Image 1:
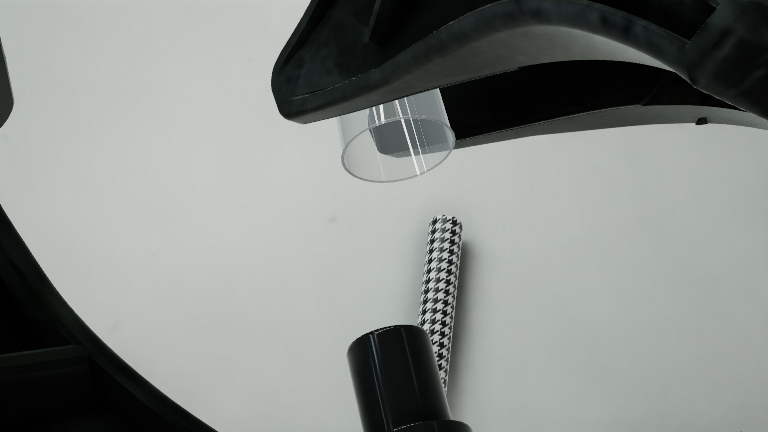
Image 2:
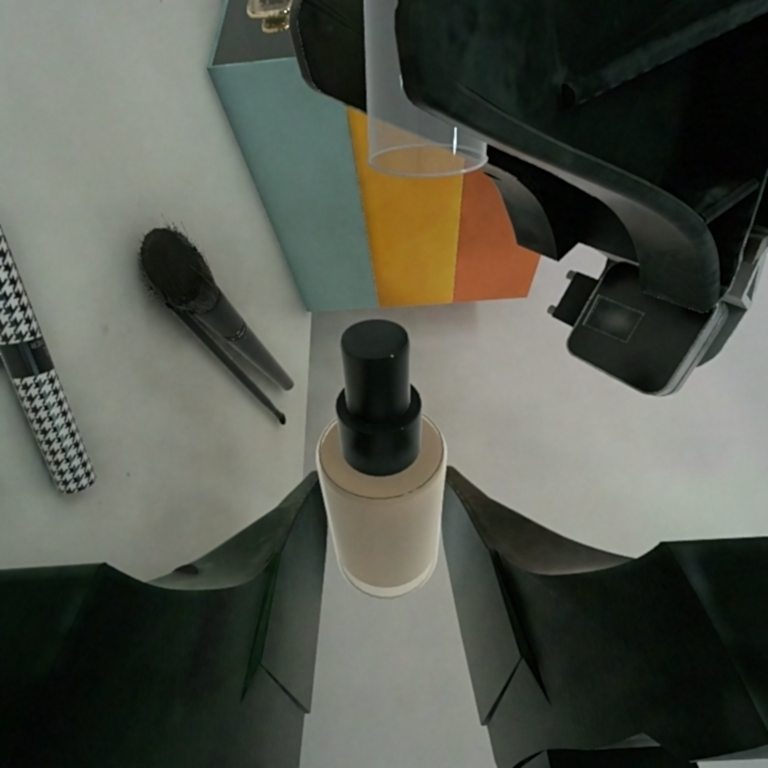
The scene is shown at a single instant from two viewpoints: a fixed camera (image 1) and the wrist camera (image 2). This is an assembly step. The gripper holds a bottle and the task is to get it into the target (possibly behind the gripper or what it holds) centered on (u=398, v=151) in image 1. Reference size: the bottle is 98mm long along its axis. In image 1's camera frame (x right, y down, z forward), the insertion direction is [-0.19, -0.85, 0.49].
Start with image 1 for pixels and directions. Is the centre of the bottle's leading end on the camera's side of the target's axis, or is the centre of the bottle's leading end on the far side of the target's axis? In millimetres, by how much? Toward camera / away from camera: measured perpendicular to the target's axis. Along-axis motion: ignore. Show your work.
Image 1: leading end at (386, 341), target at (398, 151)
Image 2: leading end at (374, 336), target at (426, 160)
Let g be the gap along the axis, d the offset away from image 1's camera, and s the offset to the right in image 1
s ≈ -10.2 mm
In image 1 it looks 34.2 mm out along the axis: 0.85 g + 0.53 d + 0.01 s = 34.2
In image 2 it looks -10.9 mm across the axis (right is positive): -1.0 d + 0.08 s = -10.9
Solving: g = 34.1 mm, d = 10.1 mm
=> Far side, 10.1 mm
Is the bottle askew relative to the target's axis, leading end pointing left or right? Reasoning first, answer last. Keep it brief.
Leading end at (386, 341)
10 mm back along its center line: (398, 390)
If it were straight, that would be at (397, 390)
The difference has a component of 1.5 px right
At about 5.43 px/mm, that's 1.5 / 5.43 = 0.3 mm
Its rear end leans asin(0.3 / 10) = 2° that way, so its leading end points left
=> Left
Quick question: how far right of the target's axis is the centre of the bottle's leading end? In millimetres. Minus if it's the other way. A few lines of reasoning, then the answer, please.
Leading end at (386, 341), target at (398, 151)
Gap along the axis ≈ 34.1 mm
Pushed straight in, it lands at (354, 188)
Its miss has a component of 51.4 px left
Scale that way ≈ 5.06 px/mm
Offset = 51.4 / 5.06 = 10.2 mm
=> -10.2
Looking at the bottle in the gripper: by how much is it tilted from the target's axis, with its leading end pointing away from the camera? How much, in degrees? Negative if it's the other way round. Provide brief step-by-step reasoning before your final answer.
If it were straight, the bottle would be seen about 66° from end-on
It's seen about 67° from end-on
Its rear end leans 67 - 66 = 1° away from the camera, so its leading end points towards the camera
=> -1
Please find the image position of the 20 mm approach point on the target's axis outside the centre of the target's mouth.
(419, 240)
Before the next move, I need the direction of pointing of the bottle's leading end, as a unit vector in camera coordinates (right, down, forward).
[-0.22, -0.85, 0.48]
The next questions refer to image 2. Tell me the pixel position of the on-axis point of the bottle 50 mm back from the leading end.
(382, 471)
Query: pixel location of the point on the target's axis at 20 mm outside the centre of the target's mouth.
(424, 259)
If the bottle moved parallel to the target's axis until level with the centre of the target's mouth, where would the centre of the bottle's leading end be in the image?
(364, 175)
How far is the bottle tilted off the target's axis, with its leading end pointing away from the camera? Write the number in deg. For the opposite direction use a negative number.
-2
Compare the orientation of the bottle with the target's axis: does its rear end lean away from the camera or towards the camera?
Away
